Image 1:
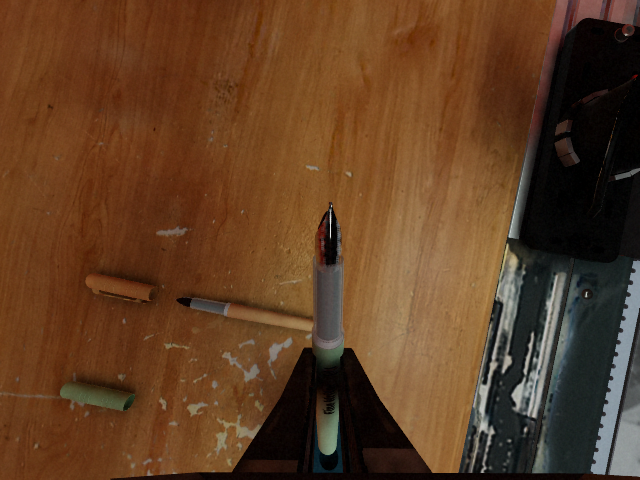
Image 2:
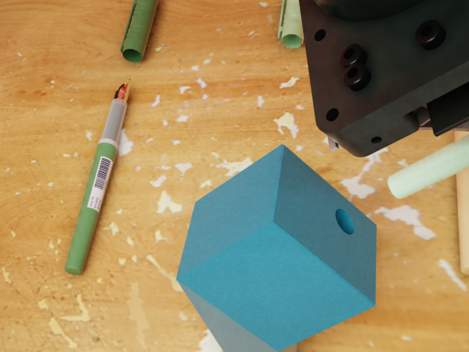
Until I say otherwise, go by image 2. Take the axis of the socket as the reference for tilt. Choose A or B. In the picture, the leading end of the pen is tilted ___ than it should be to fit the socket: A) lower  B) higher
B

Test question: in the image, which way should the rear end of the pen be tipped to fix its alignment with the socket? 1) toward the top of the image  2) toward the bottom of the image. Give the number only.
1

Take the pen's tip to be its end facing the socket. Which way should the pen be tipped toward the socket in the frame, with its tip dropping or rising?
dropping

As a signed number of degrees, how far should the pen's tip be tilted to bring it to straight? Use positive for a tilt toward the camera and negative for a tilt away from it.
-3.3°

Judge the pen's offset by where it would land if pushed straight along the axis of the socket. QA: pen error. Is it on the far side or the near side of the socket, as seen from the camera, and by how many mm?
Near side, 1 mm

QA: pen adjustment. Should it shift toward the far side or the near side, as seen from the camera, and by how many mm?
Far side, 1 mm

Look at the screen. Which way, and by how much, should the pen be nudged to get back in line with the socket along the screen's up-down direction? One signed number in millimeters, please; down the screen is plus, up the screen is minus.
+2 mm
